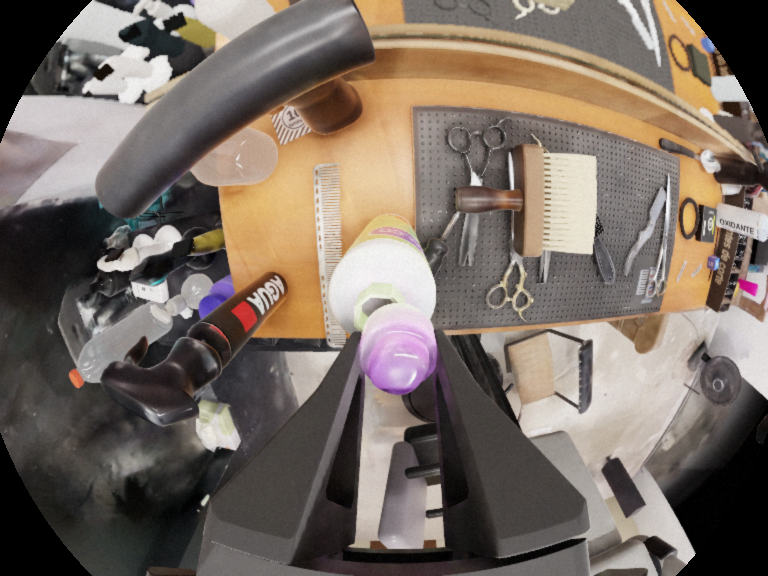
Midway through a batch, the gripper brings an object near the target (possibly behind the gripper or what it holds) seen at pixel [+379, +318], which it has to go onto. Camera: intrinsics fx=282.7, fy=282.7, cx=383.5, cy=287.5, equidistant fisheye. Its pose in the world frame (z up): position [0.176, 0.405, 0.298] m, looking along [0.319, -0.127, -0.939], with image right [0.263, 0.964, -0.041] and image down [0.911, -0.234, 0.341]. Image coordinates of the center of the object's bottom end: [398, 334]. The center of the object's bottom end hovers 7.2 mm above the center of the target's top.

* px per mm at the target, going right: 2.4
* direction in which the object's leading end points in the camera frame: [0.06, -0.33, 0.94]
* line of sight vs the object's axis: 29 degrees
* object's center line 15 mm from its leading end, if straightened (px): [398, 355]
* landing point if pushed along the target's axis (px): [398, 325]

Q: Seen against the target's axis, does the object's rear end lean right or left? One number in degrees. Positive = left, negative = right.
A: 1

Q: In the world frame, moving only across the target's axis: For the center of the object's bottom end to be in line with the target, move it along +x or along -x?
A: -x

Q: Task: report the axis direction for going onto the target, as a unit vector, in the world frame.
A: [0.00, 0.00, -1.00]

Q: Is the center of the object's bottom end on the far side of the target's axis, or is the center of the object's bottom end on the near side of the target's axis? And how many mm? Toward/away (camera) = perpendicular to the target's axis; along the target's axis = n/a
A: far side, 2.9 mm

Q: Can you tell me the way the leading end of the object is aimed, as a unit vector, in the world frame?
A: [0.01, 0.01, -1.00]

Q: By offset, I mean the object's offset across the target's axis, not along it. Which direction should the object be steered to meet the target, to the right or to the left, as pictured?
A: It should be steered to the left.

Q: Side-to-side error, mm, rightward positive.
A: 8.0 mm

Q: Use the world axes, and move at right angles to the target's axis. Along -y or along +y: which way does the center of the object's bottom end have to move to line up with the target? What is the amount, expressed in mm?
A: -y, 6.8 mm
